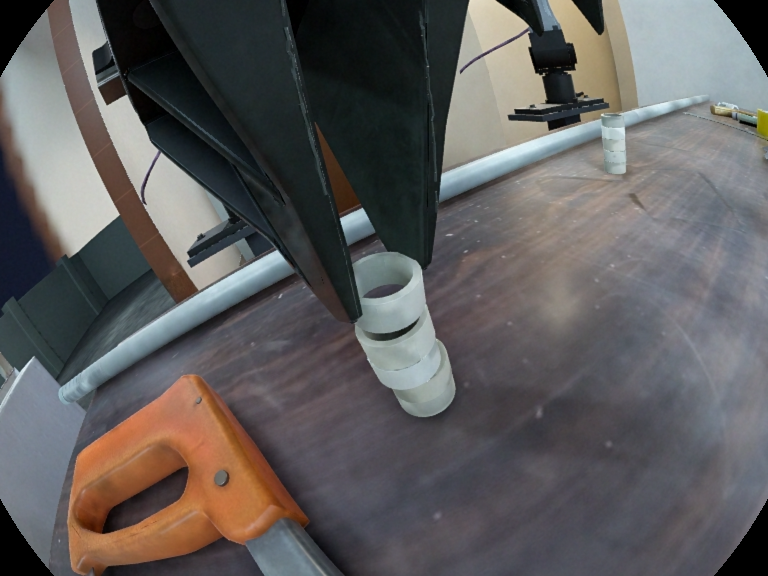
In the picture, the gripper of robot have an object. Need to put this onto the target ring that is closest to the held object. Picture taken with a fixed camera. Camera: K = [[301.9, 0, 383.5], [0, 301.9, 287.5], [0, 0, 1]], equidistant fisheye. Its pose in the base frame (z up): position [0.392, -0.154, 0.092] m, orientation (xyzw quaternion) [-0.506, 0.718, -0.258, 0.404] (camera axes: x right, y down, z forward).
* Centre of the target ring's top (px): (390, 317)
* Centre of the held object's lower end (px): (387, 304)
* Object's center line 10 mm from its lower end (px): (380, 276)
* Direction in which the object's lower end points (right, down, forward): [0.19, 0.75, 0.63]
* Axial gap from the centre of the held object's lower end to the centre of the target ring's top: 3.0 mm
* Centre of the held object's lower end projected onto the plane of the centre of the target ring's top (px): (390, 312)
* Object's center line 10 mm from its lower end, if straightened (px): (375, 275)
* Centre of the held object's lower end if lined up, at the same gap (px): (386, 309)
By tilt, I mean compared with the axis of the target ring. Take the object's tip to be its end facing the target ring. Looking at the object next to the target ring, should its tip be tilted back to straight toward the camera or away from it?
Its tip should be tilted back toward the camera.
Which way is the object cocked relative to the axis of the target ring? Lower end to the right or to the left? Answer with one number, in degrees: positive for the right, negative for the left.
-6
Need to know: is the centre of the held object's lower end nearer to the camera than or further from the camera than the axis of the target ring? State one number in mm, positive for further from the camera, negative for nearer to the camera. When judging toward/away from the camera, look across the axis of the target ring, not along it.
2.1
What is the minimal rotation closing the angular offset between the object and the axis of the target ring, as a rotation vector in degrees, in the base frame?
[-7, 7, 0]
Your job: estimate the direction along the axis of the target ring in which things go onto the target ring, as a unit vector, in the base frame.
[0.00, 0.00, -1.00]
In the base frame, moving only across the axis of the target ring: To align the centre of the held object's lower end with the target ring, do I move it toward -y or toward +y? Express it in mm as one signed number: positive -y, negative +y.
-0.5
